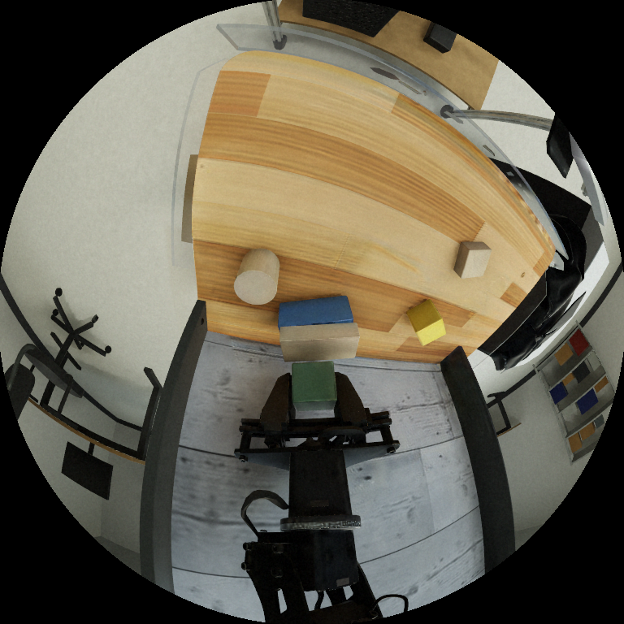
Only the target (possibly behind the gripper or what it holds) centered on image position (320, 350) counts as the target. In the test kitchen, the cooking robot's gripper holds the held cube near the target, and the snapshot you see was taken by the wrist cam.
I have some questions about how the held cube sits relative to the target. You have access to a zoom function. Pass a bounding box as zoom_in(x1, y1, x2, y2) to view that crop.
zoom_in(250, 280, 410, 440)
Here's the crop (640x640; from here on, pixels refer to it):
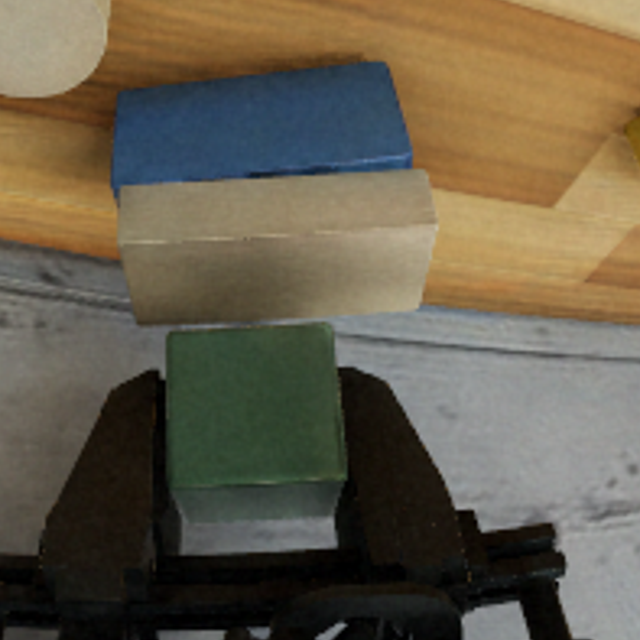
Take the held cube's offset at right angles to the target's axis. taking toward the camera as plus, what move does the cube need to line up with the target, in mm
+6.9 mm
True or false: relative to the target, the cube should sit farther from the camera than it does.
False
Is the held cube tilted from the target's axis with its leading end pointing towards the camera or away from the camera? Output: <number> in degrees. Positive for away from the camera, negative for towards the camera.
-6
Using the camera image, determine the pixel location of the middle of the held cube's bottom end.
(250, 355)
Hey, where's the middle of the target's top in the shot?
(279, 281)
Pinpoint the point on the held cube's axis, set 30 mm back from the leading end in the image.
(258, 504)
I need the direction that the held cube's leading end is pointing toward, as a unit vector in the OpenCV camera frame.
[-0.05, -0.78, 0.63]
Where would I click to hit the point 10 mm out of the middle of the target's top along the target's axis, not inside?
(283, 324)
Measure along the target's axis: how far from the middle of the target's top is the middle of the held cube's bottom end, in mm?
12.4 mm
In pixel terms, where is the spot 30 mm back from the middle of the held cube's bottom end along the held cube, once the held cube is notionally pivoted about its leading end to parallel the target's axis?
(260, 498)
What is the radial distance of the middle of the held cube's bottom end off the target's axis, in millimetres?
9.7 mm
